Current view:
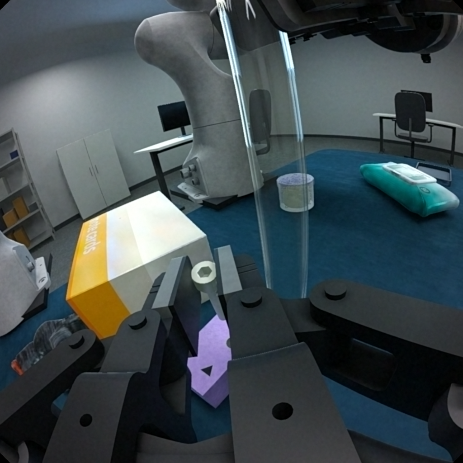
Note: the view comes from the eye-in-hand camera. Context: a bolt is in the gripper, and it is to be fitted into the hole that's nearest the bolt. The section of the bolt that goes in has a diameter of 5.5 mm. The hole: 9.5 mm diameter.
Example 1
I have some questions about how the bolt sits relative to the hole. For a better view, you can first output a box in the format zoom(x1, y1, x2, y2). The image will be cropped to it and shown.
zoom(160, 260, 270, 370)
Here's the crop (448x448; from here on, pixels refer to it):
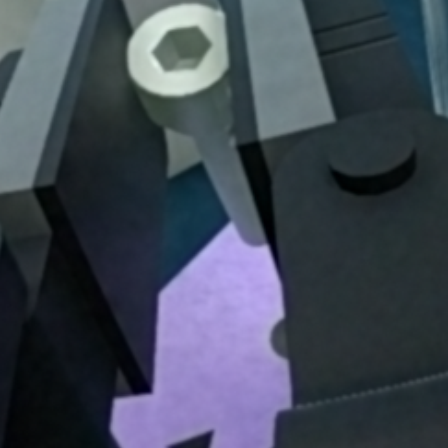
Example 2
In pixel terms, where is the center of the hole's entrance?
[298, 336]
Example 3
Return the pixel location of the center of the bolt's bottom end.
[259, 230]
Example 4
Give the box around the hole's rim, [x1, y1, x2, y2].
[269, 312, 327, 360]
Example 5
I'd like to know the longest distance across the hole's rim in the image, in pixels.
59 px
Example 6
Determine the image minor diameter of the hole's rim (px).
48 px
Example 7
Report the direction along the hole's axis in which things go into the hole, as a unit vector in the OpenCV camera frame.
[0.18, 0.85, 0.50]
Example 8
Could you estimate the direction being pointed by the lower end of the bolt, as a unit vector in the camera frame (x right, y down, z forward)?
[0.16, 0.73, 0.66]
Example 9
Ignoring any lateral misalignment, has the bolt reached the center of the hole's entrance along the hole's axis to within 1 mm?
No
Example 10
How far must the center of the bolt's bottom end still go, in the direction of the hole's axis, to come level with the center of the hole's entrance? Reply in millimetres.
32.3 mm
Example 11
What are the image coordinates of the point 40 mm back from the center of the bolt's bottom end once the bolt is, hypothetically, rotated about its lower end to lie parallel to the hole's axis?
[182, 3]
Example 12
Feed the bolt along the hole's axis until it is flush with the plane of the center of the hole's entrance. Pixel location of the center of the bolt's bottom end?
[301, 346]
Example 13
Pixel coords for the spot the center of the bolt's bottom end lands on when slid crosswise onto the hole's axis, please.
[256, 218]
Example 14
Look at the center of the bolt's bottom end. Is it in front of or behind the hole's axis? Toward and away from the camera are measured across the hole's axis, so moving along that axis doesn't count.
In front
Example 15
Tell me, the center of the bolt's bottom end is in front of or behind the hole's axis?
In front
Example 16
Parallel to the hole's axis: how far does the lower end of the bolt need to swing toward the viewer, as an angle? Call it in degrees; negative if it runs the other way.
+12
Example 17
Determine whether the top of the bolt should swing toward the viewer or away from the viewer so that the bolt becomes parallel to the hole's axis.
Away
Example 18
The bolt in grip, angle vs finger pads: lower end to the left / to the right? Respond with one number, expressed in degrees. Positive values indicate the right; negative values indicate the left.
0
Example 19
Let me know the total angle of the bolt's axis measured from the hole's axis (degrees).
12 degrees
